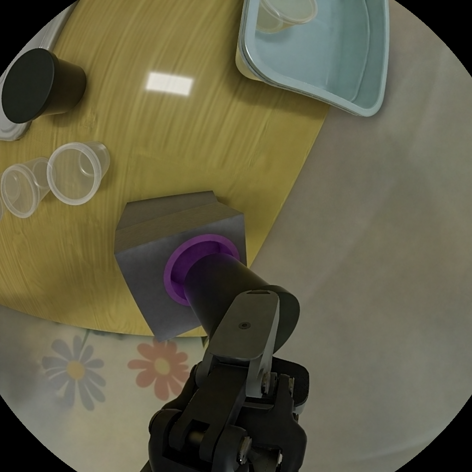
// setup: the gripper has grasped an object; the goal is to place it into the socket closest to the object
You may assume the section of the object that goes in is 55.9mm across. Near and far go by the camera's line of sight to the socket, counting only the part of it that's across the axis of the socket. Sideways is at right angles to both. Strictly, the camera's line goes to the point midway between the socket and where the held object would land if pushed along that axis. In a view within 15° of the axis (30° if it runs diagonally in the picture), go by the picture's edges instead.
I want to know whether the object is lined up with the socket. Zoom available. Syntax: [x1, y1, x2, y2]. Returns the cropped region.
[130, 210, 250, 330]
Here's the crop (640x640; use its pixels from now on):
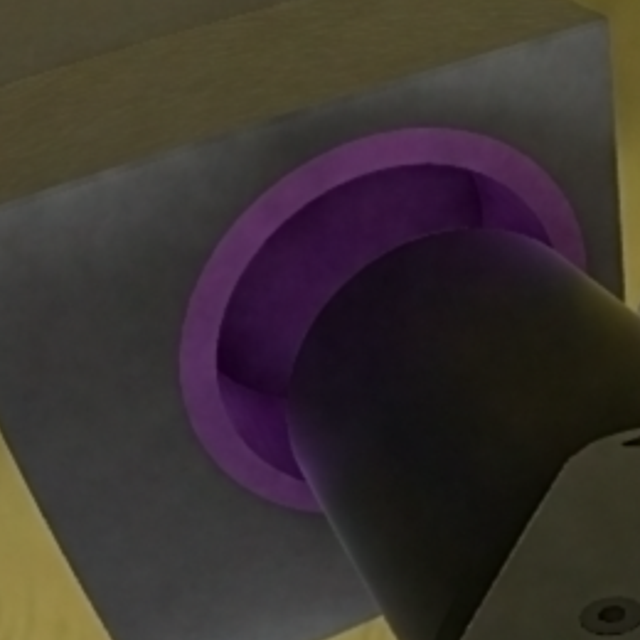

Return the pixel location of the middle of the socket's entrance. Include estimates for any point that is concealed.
(397, 338)

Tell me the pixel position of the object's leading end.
(445, 380)

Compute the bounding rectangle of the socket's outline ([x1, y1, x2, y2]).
[216, 163, 558, 487]

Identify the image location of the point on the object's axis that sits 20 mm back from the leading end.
(498, 442)

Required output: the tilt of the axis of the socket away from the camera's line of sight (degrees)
39

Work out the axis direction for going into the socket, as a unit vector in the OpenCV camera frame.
[-0.52, -0.35, 0.78]

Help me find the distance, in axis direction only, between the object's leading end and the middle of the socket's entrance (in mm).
6.7

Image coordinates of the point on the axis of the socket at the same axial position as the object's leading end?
(414, 358)

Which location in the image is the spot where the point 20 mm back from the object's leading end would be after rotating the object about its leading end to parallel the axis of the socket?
(504, 448)

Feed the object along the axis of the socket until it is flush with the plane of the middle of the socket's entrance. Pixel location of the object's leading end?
(428, 359)

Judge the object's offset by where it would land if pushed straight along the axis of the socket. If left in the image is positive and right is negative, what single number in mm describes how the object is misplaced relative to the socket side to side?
-1.7 mm

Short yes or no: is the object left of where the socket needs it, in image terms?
No

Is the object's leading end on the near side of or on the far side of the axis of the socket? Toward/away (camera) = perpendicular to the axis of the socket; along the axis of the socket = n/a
far side

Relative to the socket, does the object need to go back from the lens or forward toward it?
Forward toward the lens, 7.9 mm.
